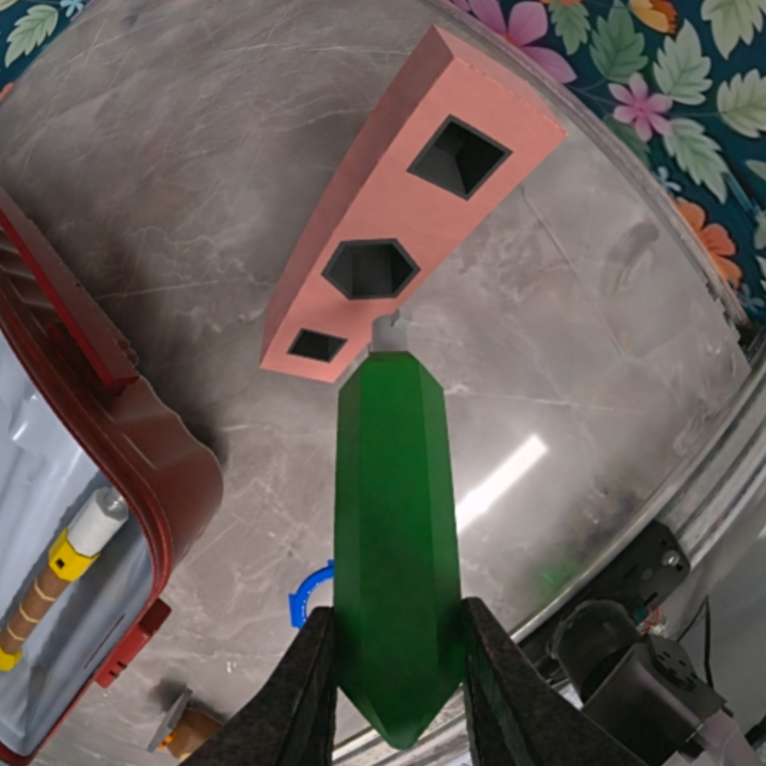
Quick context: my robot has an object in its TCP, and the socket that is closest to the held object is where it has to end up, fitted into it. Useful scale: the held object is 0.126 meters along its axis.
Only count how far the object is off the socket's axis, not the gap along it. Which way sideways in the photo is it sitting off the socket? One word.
right

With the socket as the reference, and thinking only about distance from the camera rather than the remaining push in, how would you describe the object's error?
Further from the camera than the target

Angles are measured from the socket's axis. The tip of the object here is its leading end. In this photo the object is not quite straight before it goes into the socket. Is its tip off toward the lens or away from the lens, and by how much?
Away from the lens, 6°
